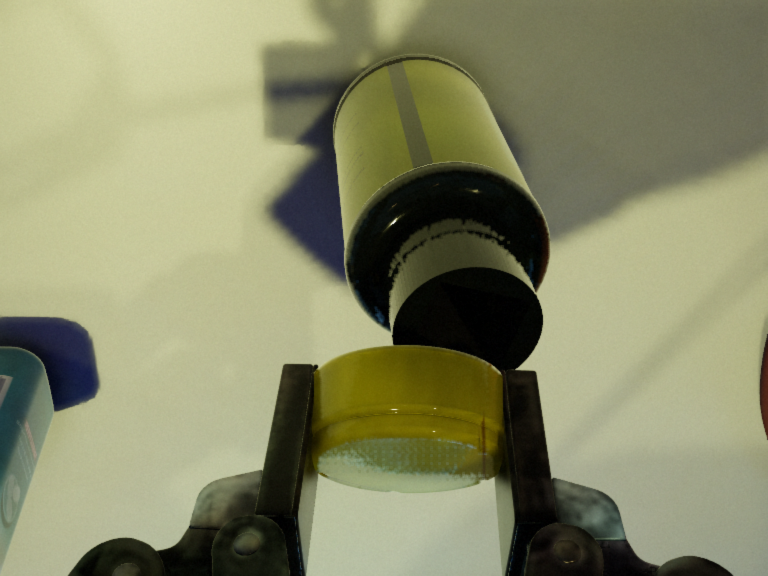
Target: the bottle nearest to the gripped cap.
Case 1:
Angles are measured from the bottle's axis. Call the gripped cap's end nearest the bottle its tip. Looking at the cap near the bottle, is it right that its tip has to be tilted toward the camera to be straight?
No

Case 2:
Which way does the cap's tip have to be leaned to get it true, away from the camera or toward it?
Away

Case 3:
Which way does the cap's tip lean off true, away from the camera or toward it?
Toward

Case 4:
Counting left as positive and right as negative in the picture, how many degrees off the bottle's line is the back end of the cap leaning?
11°

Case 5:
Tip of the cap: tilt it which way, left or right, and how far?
11° to the left

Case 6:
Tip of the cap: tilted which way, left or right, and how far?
11° to the right

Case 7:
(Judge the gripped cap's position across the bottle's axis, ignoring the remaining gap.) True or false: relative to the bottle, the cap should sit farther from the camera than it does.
False

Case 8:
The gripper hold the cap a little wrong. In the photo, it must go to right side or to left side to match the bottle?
Right side

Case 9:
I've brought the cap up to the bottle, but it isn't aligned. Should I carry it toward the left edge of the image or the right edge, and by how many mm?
The right edge, 14.9 mm

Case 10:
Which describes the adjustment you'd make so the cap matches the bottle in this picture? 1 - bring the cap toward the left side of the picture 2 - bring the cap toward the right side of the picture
2
